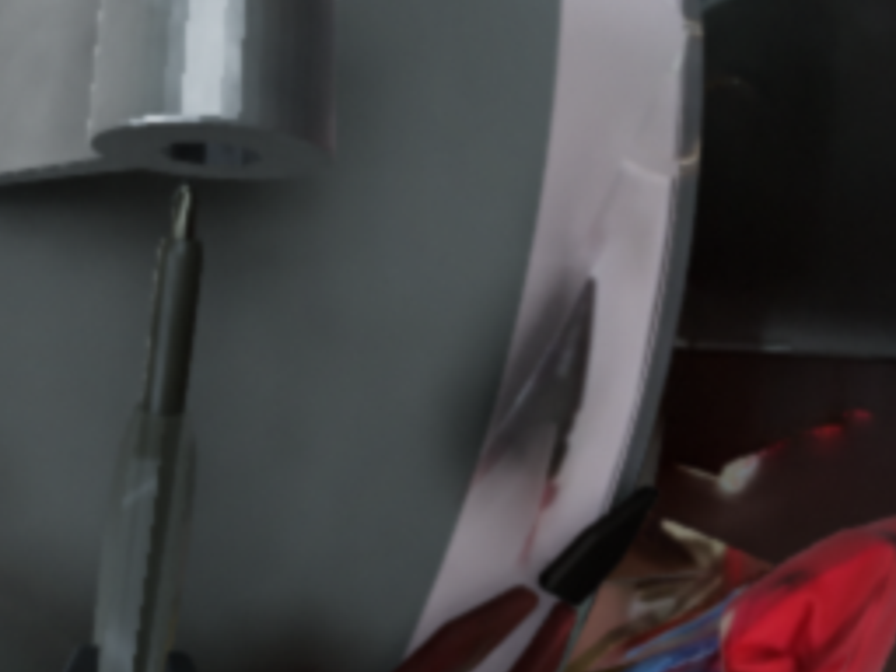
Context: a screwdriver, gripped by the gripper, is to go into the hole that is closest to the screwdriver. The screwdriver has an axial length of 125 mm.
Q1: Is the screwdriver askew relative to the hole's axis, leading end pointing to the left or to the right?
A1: right
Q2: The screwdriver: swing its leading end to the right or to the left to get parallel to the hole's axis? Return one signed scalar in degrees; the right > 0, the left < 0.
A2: -2
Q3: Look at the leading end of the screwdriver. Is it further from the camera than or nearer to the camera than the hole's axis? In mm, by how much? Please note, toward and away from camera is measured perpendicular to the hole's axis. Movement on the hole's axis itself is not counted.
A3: nearer, 5.6 mm
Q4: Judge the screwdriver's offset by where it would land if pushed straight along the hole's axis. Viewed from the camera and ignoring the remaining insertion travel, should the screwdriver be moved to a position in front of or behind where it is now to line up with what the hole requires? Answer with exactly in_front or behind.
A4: behind
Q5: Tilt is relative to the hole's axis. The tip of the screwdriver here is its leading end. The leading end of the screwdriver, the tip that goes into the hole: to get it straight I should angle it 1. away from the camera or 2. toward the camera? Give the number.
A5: 1
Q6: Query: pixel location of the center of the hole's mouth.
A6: (210, 154)
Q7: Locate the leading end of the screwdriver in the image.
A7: (189, 172)
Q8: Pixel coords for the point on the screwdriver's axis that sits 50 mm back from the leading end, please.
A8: (146, 539)
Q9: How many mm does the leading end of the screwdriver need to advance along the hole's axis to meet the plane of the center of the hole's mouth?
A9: 3.7 mm
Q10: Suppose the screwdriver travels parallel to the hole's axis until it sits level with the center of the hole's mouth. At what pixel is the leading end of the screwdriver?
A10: (191, 143)
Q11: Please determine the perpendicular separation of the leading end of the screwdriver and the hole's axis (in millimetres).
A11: 6.1 mm
